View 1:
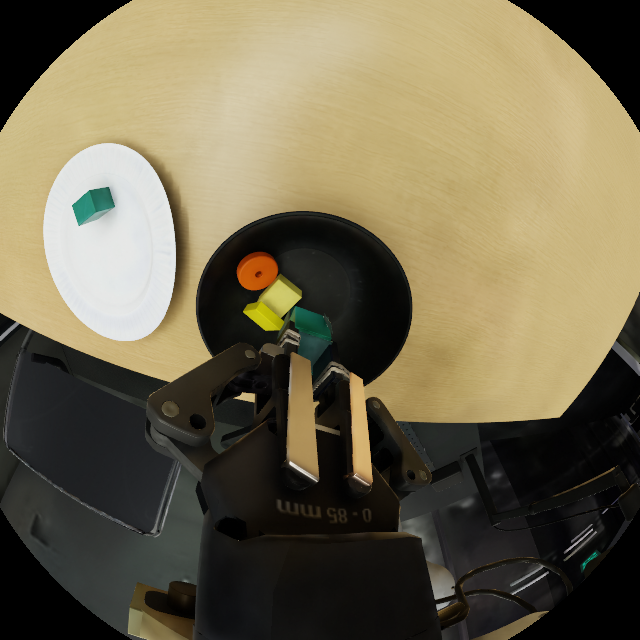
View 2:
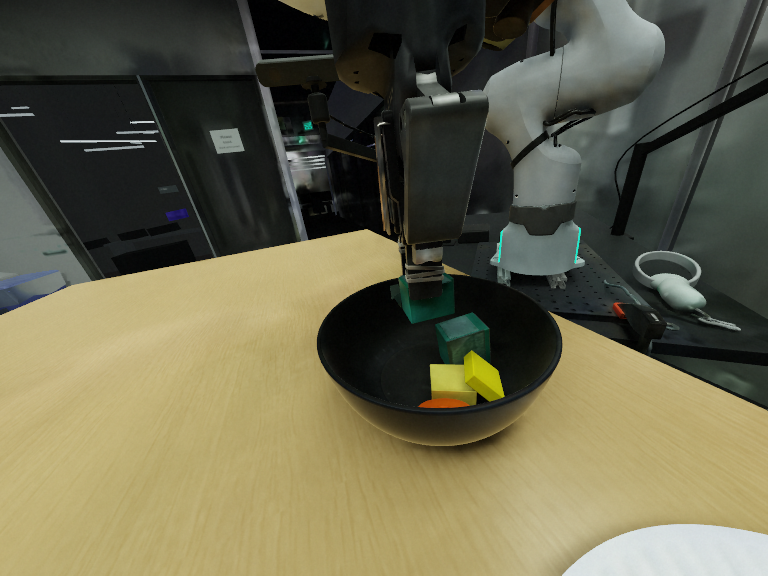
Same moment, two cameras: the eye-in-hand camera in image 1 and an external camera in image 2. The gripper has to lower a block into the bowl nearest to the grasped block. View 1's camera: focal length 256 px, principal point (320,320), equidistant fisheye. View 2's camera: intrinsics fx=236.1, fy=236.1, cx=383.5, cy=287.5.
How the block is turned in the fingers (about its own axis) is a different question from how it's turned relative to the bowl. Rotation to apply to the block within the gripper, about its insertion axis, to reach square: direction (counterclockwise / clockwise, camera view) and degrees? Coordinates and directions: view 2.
clockwise, 7°
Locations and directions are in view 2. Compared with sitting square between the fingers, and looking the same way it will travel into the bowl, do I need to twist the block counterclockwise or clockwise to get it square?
clockwise
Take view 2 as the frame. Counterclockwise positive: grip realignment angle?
-7°
